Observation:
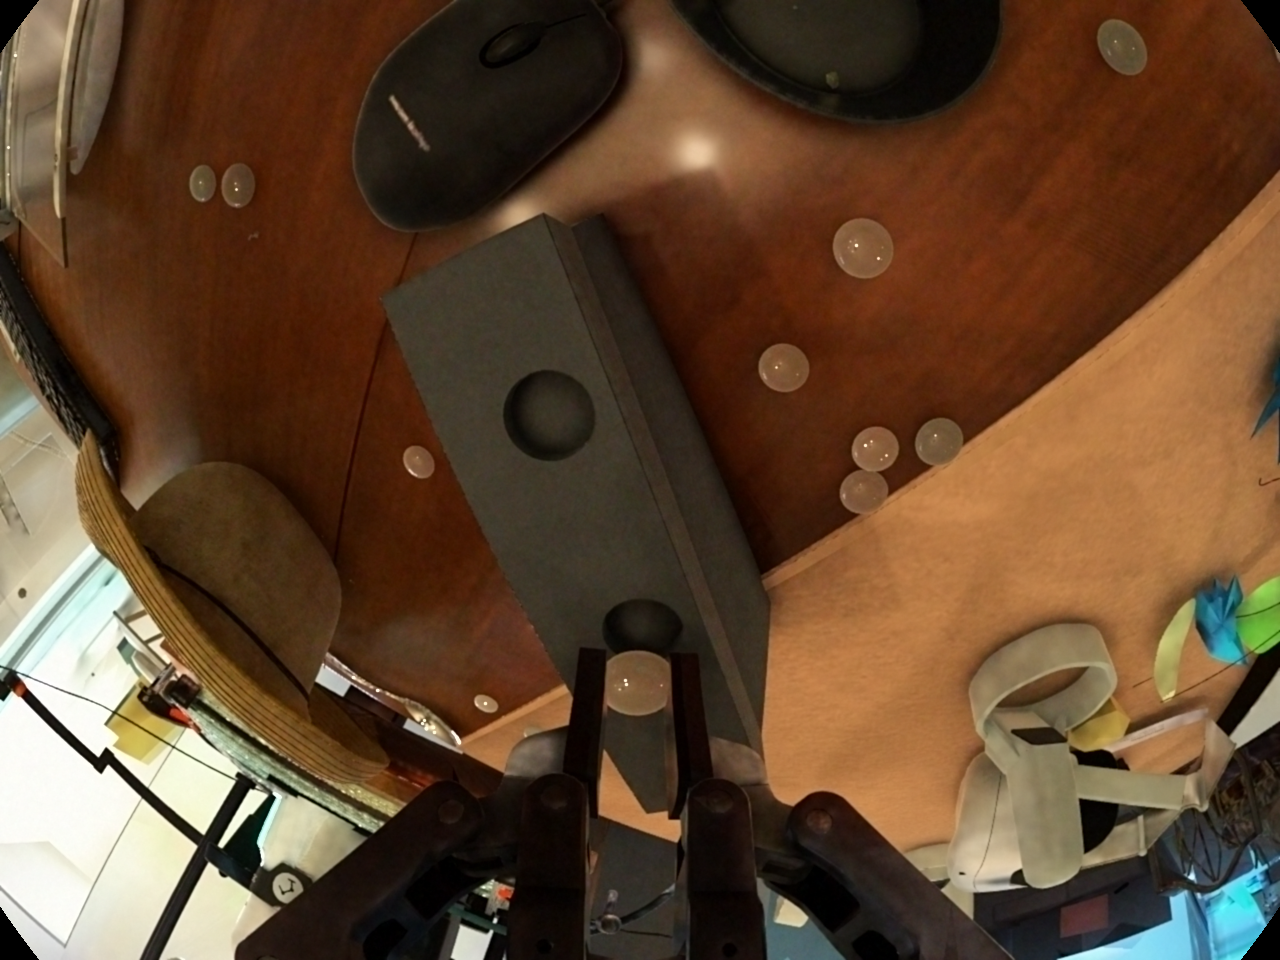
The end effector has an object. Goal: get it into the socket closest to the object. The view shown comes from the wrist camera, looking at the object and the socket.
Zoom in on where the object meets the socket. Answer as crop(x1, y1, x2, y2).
crop(570, 570, 720, 720)
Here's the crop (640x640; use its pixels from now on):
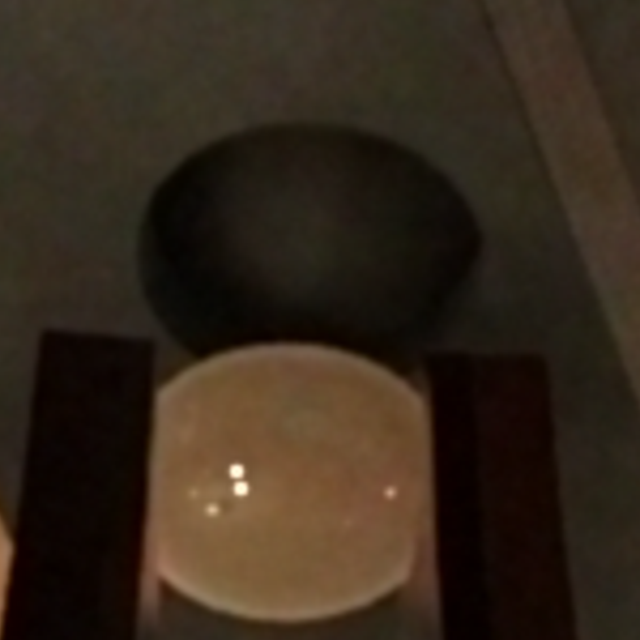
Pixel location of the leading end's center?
(286, 441)
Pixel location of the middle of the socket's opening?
(309, 264)
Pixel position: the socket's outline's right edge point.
(484, 287)
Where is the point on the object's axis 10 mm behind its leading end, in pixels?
(283, 554)
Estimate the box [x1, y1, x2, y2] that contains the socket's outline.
[136, 122, 483, 395]
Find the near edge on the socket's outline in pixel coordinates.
(329, 119)
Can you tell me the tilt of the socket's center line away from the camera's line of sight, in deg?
37
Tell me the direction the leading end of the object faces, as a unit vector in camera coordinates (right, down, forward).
[0.01, -0.35, 0.93]
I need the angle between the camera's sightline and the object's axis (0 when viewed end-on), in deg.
42
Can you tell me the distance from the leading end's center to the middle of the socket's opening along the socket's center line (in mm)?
12.9
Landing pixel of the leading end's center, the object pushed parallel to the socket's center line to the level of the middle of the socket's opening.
(304, 313)
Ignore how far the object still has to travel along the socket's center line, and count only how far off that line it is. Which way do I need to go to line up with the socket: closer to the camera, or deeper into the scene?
Closer to the camera.
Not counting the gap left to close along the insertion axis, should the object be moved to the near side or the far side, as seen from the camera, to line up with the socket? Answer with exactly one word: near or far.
near
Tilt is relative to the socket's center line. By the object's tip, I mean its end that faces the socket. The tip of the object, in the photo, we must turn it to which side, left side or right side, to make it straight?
right
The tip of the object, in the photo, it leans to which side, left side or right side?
left
